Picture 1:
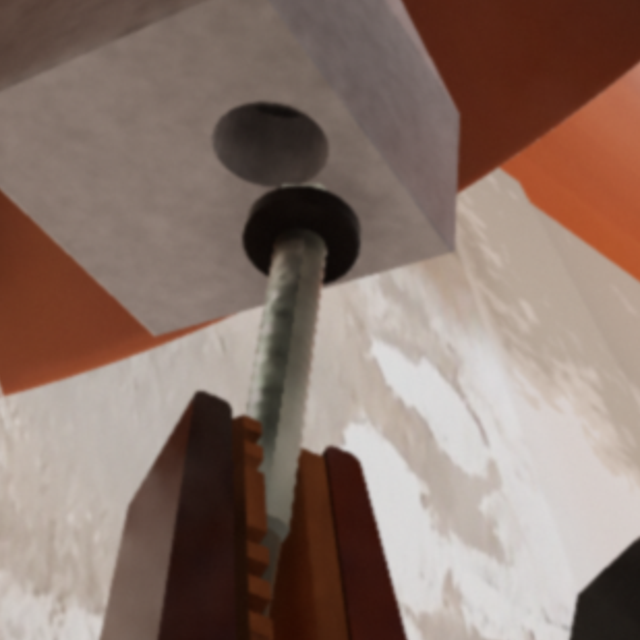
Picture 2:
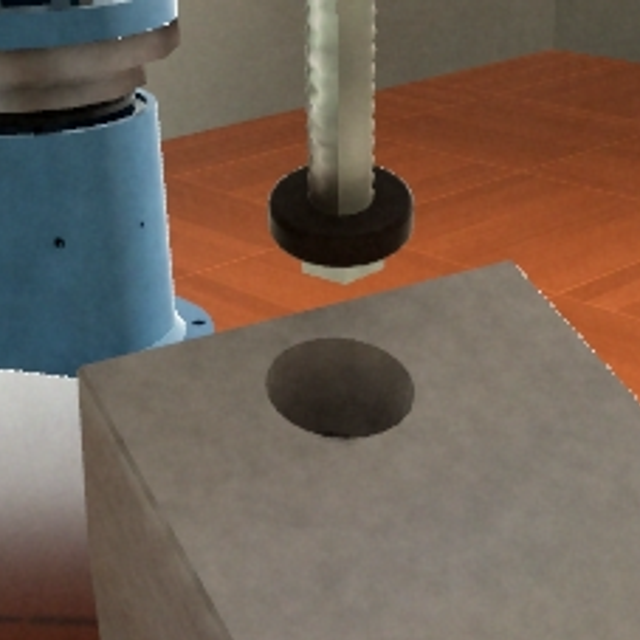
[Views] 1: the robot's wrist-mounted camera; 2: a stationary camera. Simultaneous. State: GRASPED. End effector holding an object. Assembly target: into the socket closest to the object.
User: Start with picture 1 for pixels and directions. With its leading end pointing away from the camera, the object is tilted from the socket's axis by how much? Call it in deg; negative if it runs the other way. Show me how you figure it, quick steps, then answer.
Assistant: If it were straight, the object would be seen about 48° from end-on
It's seen about 42° from end-on
Its tail end leans 48 - 42 = 6° closer to the camera, so its leading end points farther from the camera
Final answer: 6

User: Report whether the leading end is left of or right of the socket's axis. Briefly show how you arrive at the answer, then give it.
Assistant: Leading end at (306, 207), socket at (270, 146)
Gap along the axis ≈ 11.5 mm
Pushed straight in, it lands at (316, 142)
Its miss has a component of 44.8 px right
Scale that way ≈ 7.78 px/mm
Offset = 44.8 / 7.78 = 5.8 mm
Final answer: right

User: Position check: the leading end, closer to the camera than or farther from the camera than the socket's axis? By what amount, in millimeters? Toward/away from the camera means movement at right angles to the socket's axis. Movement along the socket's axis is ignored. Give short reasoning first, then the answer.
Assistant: Picture 1: leading end at (306, 207), socket at (270, 146)
Picture 2: leading end at (341, 258), socket at (340, 386)
Let g be the gap along the axis, d the offset away from picture 1's camera, and s the offset to the right in picture 1
s ≈ 5.8 mm
In picture 1 it looks 6.5 mm out along the axis: 0.71 g + 0.71 d - 0.02 s = 6.5
In picture 2 it looks -1.5 mm across the axis (right is positive): 0.99 d + 0.12 s = -1.5
Solving: g = 11.5 mm, d = -2.2 mm
Final answer: 2.2 mm closer
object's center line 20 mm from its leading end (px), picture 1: (288, 330)
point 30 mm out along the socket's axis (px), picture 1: (234, 333)
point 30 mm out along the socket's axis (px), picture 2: (372, 126)
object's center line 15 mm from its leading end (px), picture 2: (340, 121)
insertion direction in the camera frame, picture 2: [-0.10, 0.68, 0.73]
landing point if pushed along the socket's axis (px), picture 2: (331, 346)

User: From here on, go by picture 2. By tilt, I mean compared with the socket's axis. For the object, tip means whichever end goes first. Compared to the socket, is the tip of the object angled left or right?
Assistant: Right.
